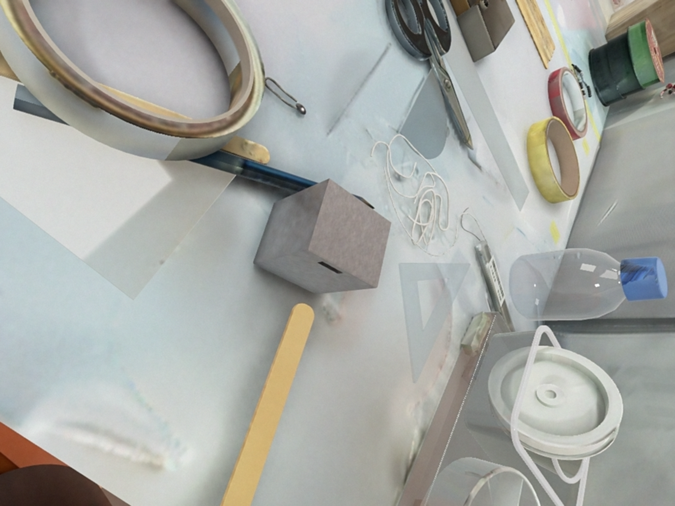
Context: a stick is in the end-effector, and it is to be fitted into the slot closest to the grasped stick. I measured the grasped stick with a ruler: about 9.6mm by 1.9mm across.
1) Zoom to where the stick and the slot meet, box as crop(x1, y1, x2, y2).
crop(220, 210, 390, 380)
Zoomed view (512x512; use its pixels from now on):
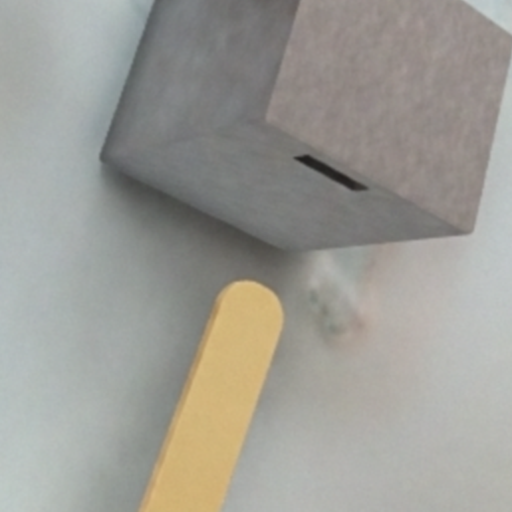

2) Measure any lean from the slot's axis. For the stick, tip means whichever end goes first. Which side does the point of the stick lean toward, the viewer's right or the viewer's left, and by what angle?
The viewer's right, 4°

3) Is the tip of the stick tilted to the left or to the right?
The tip is tilted to the right.

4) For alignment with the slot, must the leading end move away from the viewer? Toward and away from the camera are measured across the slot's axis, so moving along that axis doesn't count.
No

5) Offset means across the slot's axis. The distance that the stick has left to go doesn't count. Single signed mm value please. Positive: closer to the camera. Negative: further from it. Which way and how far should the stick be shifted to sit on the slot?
6.7

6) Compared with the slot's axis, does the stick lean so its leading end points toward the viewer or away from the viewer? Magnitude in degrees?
Away, 2°

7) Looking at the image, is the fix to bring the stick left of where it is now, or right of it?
The fix is to bring it right.

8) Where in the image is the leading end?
(259, 285)

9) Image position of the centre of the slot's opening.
(331, 173)

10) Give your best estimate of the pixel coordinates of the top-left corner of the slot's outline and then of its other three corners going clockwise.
(291, 157), (307, 154), (371, 189), (354, 191)

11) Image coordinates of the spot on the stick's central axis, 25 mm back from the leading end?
(191, 477)

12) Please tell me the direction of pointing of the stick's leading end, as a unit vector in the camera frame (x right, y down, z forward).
[0.29, -0.87, 0.40]

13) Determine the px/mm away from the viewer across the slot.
2.6

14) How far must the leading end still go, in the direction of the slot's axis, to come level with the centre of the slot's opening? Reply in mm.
15.0 mm

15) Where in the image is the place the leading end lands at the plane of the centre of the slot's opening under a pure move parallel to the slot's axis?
(289, 179)
